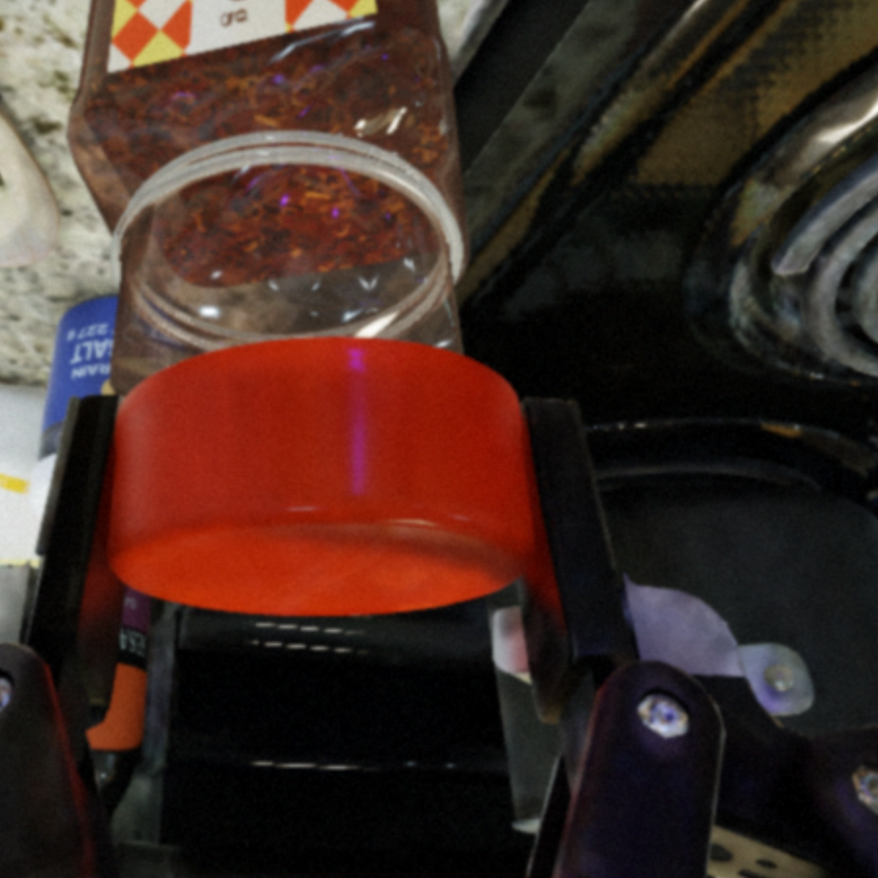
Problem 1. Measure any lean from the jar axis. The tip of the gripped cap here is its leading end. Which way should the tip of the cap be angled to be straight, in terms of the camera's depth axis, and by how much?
Away from the camera, 4°
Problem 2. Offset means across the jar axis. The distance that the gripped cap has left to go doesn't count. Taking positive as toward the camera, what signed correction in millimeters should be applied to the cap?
+2 mm
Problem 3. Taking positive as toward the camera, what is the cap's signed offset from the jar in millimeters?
-2 mm
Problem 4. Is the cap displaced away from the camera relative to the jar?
Yes
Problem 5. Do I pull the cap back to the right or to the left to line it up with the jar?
left
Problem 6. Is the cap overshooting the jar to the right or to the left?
right
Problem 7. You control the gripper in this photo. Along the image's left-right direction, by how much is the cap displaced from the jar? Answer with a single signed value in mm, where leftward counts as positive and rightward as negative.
-4 mm
